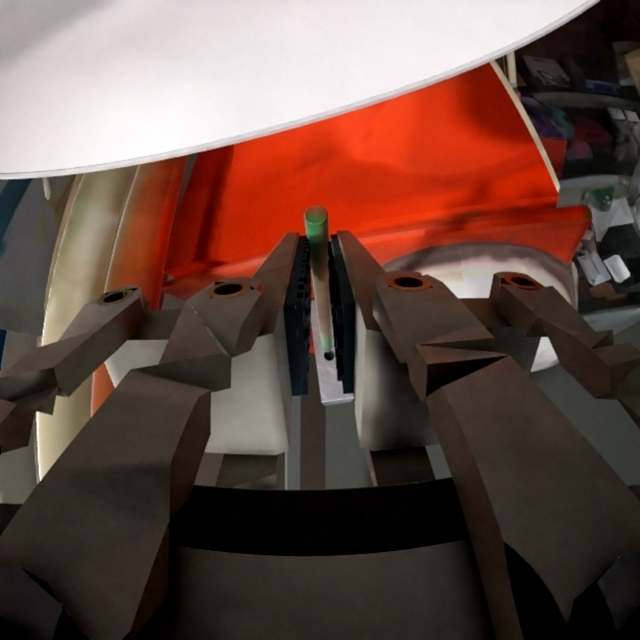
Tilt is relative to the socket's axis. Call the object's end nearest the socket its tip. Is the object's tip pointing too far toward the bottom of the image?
Yes
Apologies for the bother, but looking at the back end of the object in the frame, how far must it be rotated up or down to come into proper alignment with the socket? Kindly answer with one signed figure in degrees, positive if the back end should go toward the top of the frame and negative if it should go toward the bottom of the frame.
-3.6°
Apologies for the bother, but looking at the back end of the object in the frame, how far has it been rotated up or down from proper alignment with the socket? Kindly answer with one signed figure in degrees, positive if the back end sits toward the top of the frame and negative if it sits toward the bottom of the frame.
+3.6°
